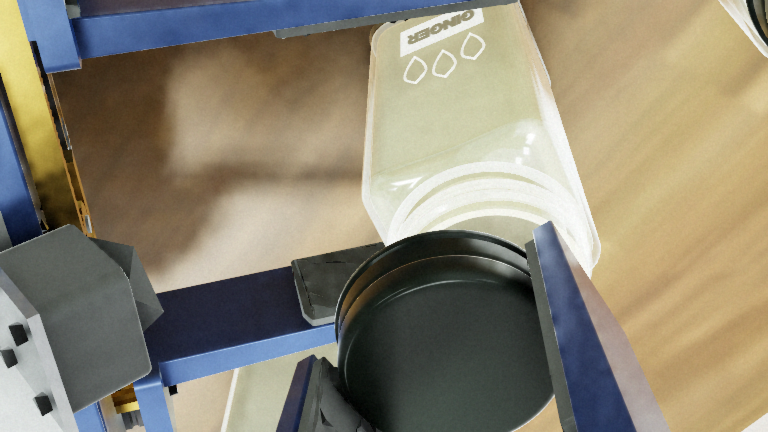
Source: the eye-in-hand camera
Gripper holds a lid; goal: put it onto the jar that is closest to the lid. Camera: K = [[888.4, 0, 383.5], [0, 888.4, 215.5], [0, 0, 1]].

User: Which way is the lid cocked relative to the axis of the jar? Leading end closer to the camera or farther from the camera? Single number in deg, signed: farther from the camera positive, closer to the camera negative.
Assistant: 1

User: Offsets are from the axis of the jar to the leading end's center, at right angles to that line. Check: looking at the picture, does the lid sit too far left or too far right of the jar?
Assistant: Too far left

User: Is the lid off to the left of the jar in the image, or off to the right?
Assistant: It's off to the left.

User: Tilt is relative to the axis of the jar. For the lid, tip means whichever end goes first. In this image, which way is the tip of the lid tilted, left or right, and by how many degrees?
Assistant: Left, 2 degrees

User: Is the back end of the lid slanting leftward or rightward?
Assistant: It slants rightward.

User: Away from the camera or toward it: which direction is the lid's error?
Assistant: Away from the camera.

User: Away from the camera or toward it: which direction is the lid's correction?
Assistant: Toward the camera.

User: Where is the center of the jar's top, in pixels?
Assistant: (491, 288)

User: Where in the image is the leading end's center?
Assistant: (447, 322)

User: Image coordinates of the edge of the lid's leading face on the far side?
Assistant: (457, 403)

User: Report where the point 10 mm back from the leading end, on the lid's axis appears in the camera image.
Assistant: (452, 358)

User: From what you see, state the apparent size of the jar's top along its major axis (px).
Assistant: 195

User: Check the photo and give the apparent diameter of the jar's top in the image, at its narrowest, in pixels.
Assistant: 152

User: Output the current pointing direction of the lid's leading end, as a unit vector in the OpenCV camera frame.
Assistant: [-0.02, -0.53, 0.85]

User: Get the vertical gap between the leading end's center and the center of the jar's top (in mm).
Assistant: 2.8

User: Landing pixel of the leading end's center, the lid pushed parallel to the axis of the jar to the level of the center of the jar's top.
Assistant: (446, 312)
